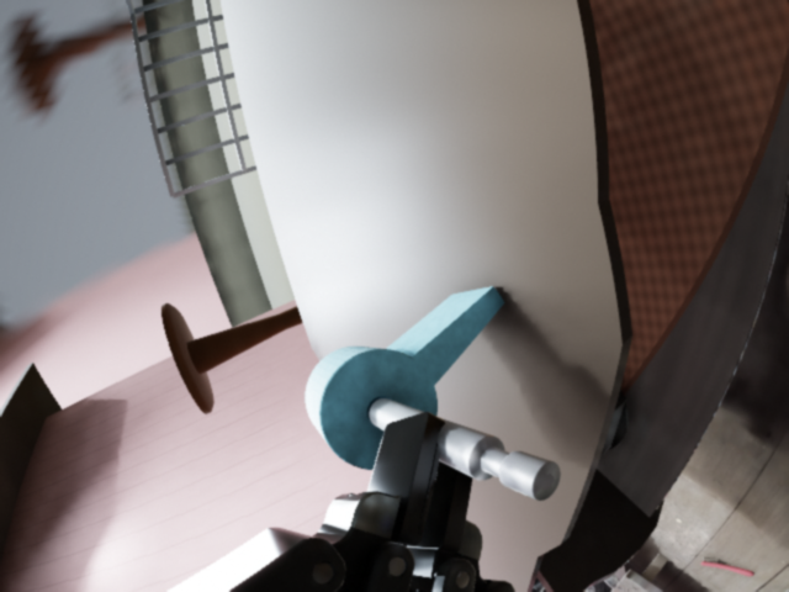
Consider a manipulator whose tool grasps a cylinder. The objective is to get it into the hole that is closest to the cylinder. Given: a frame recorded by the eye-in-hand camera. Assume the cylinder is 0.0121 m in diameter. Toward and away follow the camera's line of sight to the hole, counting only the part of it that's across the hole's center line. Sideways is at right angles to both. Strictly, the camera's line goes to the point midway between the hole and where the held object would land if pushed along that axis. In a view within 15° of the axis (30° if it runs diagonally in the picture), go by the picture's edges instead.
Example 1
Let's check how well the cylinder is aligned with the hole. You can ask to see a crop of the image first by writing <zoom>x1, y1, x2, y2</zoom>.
<zoom>310, 360, 440, 490</zoom>
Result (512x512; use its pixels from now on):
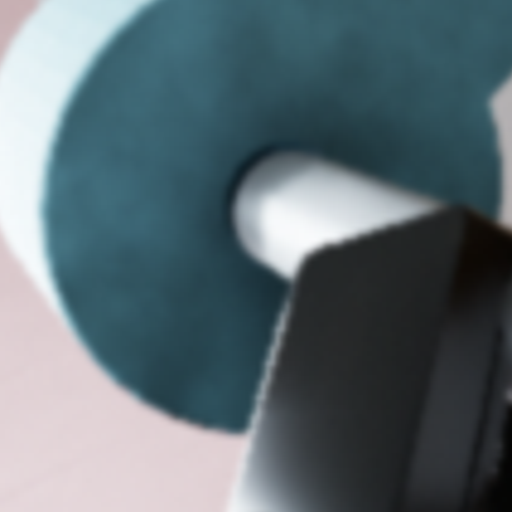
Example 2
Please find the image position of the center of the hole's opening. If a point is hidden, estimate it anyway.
[285, 203]
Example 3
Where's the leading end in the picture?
[287, 208]
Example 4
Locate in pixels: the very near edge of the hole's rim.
[234, 174]
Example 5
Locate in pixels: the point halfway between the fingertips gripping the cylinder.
[483, 281]
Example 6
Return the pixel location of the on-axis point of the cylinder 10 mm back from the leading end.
[329, 228]
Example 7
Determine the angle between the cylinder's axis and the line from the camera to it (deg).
27
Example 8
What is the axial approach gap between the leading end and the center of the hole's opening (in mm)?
2.1
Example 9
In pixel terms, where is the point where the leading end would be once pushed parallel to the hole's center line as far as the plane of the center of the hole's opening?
[280, 204]
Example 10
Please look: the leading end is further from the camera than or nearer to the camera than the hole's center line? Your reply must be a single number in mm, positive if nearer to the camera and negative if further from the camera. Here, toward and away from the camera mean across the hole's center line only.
0.4
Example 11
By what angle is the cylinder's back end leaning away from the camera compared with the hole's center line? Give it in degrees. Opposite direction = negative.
4
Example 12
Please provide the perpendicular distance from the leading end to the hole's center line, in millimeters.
0.5
